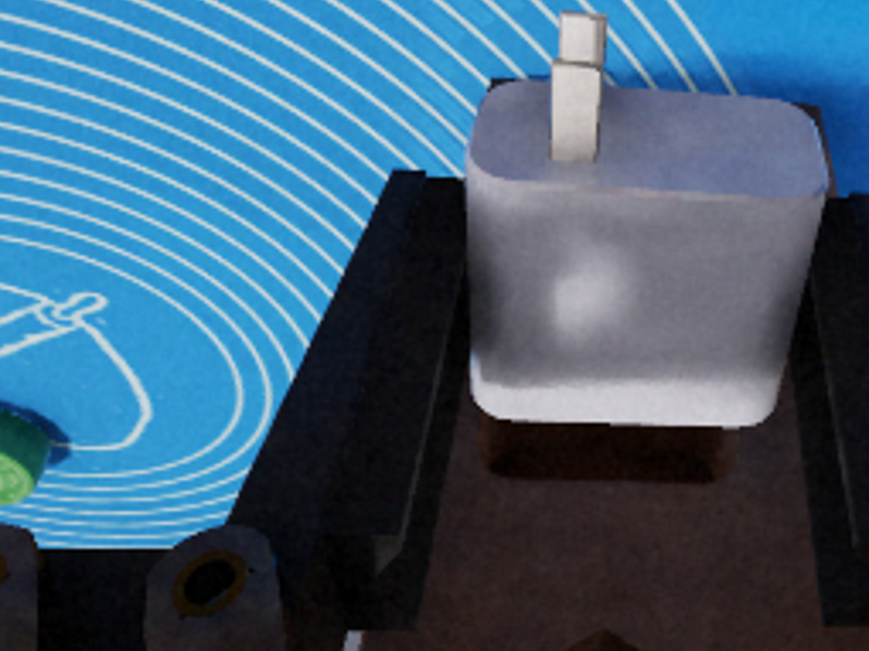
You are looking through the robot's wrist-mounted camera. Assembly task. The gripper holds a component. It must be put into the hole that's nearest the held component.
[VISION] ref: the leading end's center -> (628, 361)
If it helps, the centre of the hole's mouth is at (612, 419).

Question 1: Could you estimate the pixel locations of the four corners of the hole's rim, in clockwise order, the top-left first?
(491, 359), (732, 369), (741, 484), (471, 477)
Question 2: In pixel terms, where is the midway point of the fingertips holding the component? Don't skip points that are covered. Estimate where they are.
(639, 227)
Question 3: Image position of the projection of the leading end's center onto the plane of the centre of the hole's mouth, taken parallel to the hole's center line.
(614, 467)
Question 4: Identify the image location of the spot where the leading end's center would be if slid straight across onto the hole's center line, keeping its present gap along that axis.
(625, 312)
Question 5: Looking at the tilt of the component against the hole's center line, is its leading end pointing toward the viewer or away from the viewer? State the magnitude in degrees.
toward, 4°
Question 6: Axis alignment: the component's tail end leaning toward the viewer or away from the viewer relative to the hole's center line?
away
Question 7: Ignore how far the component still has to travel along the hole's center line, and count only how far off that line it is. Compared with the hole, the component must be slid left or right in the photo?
Left
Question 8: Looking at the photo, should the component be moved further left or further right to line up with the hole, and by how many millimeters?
Further left, 1.5 mm
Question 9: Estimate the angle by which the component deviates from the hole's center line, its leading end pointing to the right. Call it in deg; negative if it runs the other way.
1
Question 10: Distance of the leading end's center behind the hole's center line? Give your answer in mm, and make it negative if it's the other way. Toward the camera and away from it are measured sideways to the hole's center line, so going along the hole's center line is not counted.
-10.0
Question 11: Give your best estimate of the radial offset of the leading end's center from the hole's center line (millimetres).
10.1 mm
